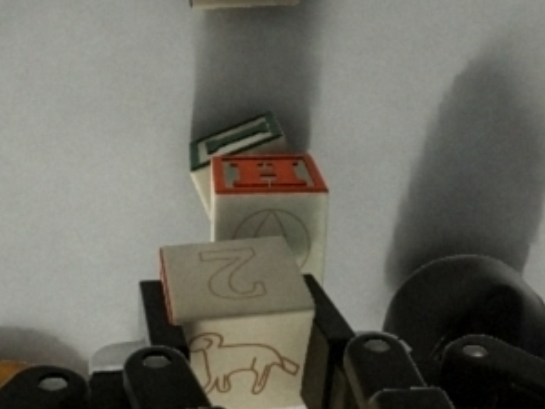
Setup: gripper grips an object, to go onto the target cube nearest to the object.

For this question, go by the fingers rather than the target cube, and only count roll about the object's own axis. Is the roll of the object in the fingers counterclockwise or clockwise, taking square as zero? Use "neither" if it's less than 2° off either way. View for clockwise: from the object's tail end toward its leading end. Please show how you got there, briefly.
Across its leading end, its midline runs from [160, 295] to [281, 284]
Square in the fingers, that would run from [160, 292] to [281, 286]
So it's rolled about 3° counterclockwise
=> Counterclockwise

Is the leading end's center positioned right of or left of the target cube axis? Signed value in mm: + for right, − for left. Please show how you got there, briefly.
Leading end at [221, 289], target cube at [270, 247]
Gap along the axis ≈ 8.9 mm
Pushed straight on, it lands at [220, 273]
Its miss has a component of 54.0 px left
Scale that way ≈ 3.85 px/mm
Offset = 54.0 / 3.85 = 14.0 mm
=> -14.0

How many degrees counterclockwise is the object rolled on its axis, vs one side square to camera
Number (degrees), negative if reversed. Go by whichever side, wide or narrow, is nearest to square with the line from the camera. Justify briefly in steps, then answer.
Across its leading end, its midline runs from [160, 295] to [281, 284]
Square to the camera, that would run from [162, 307] to [280, 271]
So it's rolled about 14° clockwise
=> -14

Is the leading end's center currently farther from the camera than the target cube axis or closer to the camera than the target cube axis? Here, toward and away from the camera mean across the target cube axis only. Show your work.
Leading end at [221, 289], target cube at [270, 247]
Gap along the axis ≈ 8.9 mm
Pushed straight on, it lands at [220, 273]
Its miss has a component of 17.6 px farther from the camera
Scale that way ≈ 3.45 px/mm
Offset = 17.6 / 3.45 = 5.1 mm
=> Farther

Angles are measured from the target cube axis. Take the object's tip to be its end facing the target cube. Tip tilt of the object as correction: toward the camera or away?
As correction, the tip should be tilted 7° away from the camera.

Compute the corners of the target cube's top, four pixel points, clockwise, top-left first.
[213, 192], [330, 189], [323, 298], [212, 300]

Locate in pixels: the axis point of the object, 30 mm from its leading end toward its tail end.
[243, 366]

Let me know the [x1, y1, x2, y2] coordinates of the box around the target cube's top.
[212, 189, 330, 300]

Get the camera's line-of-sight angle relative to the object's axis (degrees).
35°

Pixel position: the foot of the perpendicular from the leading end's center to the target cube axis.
[274, 262]
